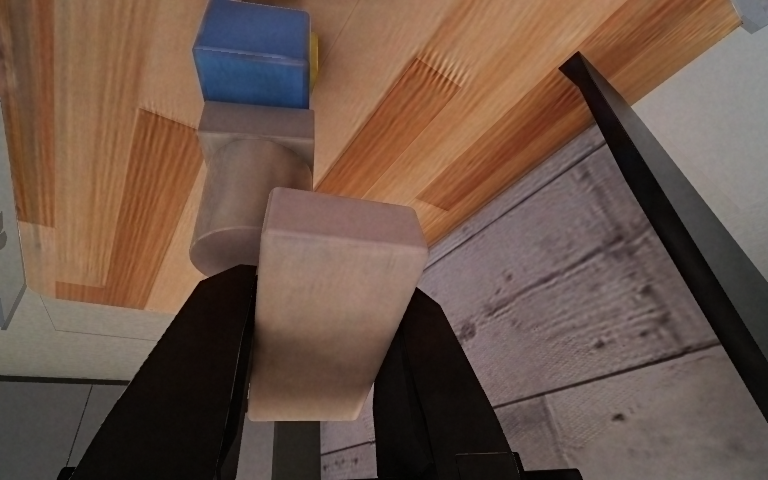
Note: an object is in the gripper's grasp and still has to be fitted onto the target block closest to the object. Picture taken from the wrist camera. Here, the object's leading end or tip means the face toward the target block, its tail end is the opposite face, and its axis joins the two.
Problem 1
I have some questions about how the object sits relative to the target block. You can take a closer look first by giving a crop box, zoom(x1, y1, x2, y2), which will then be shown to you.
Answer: zoom(70, 20, 530, 480)
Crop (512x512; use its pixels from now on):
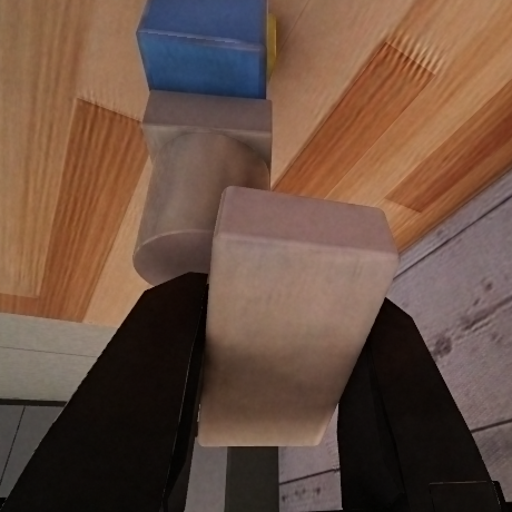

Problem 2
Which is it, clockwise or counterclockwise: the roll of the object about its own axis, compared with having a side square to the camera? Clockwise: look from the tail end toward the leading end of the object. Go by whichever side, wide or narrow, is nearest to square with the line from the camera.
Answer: Clockwise

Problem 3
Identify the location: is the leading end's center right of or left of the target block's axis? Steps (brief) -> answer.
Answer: Leading end at [281, 310], target block at [204, 269]
Gap along the axis ≈ 10.7 mm
Pushed straight on, it lands at [280, 269]
Its miss has a component of 76.7 px right
Scale that way ≈ 4.47 px/mm
Offset = 76.7 / 4.47 = 17.2 mm
Final answer: Right

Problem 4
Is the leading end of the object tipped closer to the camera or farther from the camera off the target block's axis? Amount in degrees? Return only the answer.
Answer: 16° farther

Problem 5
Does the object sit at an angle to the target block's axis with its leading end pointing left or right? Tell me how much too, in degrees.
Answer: 2° right
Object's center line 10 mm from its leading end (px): [281, 348]
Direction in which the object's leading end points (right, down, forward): [-0.13, -0.63, 0.77]
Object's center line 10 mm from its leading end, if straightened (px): [282, 354]
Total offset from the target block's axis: 17.2 mm
